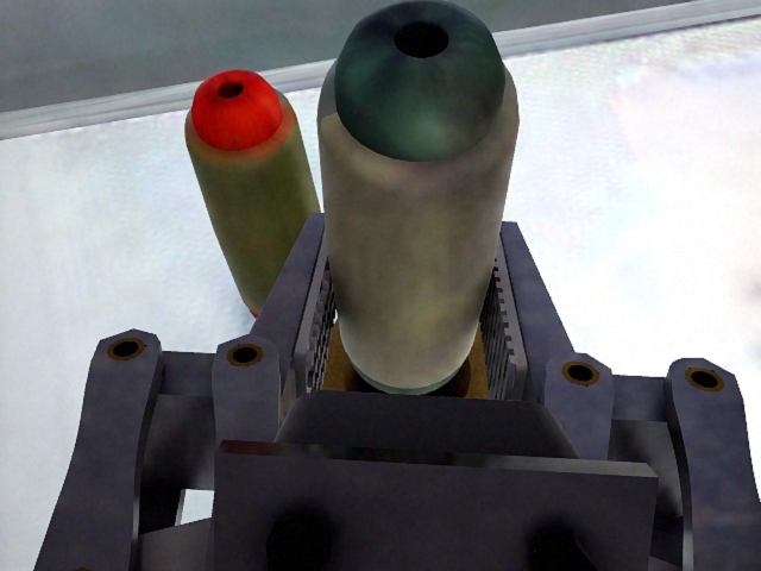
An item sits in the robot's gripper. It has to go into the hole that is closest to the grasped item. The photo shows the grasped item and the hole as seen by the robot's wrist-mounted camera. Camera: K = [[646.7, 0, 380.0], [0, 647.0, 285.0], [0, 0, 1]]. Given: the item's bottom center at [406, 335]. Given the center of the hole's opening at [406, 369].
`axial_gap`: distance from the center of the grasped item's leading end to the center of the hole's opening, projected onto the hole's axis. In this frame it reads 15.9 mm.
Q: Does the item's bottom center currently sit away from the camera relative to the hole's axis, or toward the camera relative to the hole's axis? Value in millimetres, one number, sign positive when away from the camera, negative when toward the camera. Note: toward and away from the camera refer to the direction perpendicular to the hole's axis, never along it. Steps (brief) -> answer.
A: Bottom at [406, 335], hole at [406, 369]
Gap along the axis ≈ 15.9 mm
Pushed straight in, it lands at [406, 357]
Its miss has a component of 11.9 px away from the camera
Scale that way ≈ 2.87 px/mm
Offset = 11.9 / 2.87 = 4.1 mm
Final answer: 4.1
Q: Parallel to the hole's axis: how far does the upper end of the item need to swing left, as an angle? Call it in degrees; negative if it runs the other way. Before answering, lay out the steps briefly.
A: Bottom at [406, 335]
50 mm back along its center line: [410, 255]
If it were straight, that would be at [408, 239]
The difference has a component of 2.3 px right
At about 4.29 px/mm, that's 2.3 / 4.29 = 0.5 mm
Its upper end leans asin(0.5 / 50) = 1° that way, so its bottom points left
Final answer: 1
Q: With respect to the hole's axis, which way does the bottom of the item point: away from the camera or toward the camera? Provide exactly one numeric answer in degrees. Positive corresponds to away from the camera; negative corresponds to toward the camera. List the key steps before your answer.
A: Bottom at [406, 335]
50 mm back along its center line: [410, 255]
If it were straight, that would be at [408, 239]
The difference has a component of 15.2 px toward the camera
At about 3.54 px/mm, that's 15.2 / 3.54 = 4.3 mm
Its upper end leans asin(4.3 / 50) = 5° that way, so its bottom points away from the camera
Final answer: 5
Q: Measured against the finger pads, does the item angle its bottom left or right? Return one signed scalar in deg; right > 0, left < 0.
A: 1
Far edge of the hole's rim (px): [407, 313]
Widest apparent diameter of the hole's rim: 128 px
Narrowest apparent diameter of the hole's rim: 117 px
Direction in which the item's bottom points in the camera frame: [0.02, 0.44, 0.90]
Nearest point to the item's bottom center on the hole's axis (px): [407, 348]
